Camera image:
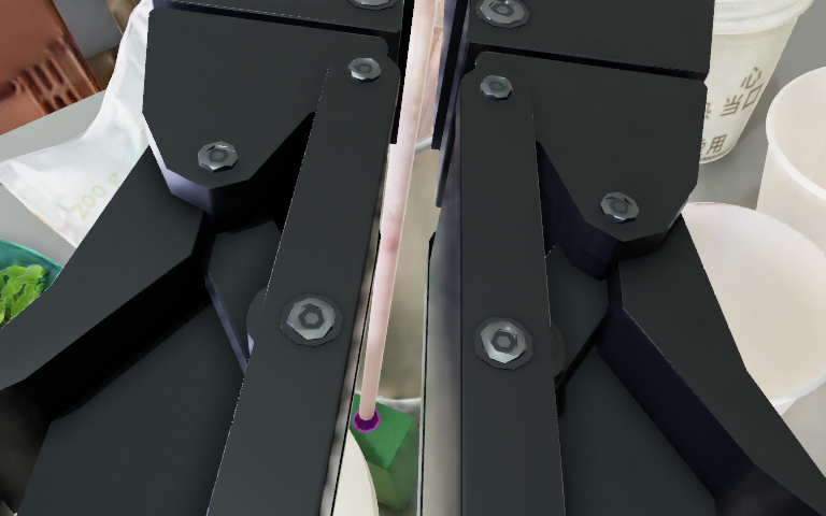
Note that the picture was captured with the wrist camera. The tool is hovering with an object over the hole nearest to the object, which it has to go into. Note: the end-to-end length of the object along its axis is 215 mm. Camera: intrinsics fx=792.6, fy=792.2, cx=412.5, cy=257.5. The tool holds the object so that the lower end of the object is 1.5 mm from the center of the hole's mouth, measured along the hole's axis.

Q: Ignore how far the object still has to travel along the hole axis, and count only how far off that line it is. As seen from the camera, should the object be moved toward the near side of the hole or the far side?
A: near
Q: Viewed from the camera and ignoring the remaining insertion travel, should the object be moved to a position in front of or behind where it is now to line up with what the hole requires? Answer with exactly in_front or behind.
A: in_front
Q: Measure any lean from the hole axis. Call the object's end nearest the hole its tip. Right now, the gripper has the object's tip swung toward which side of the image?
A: Left
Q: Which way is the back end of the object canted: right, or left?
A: It's canted right.
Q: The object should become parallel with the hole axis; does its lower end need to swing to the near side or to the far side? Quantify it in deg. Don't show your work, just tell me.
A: near side, 5°
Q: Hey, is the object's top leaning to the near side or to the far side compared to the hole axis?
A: near side
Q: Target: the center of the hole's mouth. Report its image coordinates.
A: x=366, y=419
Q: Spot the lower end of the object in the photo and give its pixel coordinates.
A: x=366, y=414
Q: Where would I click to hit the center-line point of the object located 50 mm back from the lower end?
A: x=375, y=346
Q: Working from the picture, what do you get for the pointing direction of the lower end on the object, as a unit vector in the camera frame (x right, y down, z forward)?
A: [-0.11, 0.60, 0.79]
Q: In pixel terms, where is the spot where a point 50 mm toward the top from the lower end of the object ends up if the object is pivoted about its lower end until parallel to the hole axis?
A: x=342, y=345
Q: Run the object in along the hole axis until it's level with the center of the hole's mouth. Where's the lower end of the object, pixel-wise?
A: x=366, y=415
